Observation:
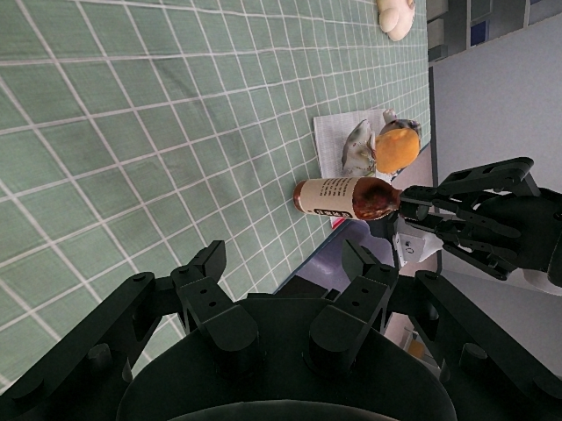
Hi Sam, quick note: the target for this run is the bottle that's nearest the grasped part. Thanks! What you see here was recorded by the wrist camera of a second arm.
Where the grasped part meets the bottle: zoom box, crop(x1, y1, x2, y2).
crop(360, 150, 460, 250)
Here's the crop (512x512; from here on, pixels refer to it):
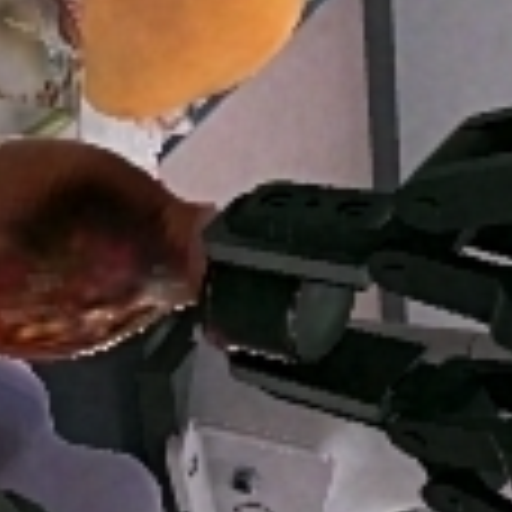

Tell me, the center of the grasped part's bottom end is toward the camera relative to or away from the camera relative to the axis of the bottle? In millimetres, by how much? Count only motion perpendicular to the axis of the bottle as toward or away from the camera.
Can't tell exactly from this view: somewhere between 5.0 mm away and 18.0 mm away. A closer look or another angle would help.

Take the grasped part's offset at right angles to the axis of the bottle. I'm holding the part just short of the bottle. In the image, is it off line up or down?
down

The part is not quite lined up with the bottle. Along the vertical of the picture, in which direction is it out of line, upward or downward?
Downward

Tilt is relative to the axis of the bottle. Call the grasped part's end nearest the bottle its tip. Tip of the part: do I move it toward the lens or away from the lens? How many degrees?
Toward the lens, 11°

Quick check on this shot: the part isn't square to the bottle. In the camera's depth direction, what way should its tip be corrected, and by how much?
Toward the camera, 11°

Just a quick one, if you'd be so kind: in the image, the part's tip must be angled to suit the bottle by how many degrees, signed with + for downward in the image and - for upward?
+8°

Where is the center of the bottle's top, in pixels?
[207, 254]

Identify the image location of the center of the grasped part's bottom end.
[237, 287]

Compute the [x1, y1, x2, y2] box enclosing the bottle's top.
[187, 202, 226, 305]

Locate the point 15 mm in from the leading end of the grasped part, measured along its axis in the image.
[299, 299]

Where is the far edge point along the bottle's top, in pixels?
[226, 256]

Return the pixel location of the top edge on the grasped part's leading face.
[251, 222]

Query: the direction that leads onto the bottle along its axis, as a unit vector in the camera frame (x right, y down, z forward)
[-0.65, -0.08, 0.76]

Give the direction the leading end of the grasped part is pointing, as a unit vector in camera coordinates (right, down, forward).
[-0.48, -0.21, 0.85]

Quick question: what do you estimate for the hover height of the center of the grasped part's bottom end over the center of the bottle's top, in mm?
4.7
